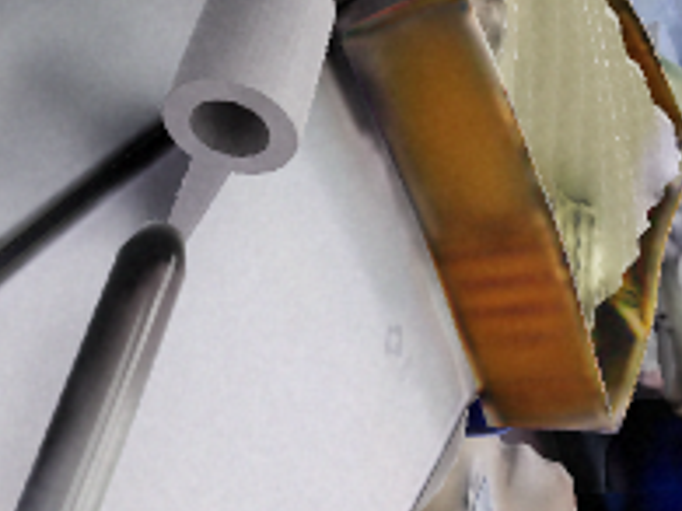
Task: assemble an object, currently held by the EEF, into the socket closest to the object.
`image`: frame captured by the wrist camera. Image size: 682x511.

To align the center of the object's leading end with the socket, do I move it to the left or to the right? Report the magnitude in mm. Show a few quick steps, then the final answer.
Leading end at (163,233), socket at (229,129)
Gap along the axis ≈ 17.8 mm
Pushed straight in, it lands at (199,136)
Its miss has a component of 26.2 px to the left
Scale that way ≈ 7.15 px/mm
Offset = 26.2 / 7.15 = 3.7 mm
Answer: right, 3.7 mm
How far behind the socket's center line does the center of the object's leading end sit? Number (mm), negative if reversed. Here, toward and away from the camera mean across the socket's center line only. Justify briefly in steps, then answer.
Leading end at (163,233), socket at (229,129)
Gap along the axis ≈ 17.8 mm
Pushed straight in, it lands at (199,136)
Its miss has a component of 16.6 px away from the viewer
Scale that way ≈ 4.42 px/mm
Offset = 16.6 / 4.42 = 3.8 mm
Answer: 3.8
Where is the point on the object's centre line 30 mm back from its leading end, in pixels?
(86,436)
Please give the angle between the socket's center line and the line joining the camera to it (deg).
50 degrees
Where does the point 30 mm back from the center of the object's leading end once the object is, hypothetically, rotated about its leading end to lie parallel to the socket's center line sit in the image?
(87,435)
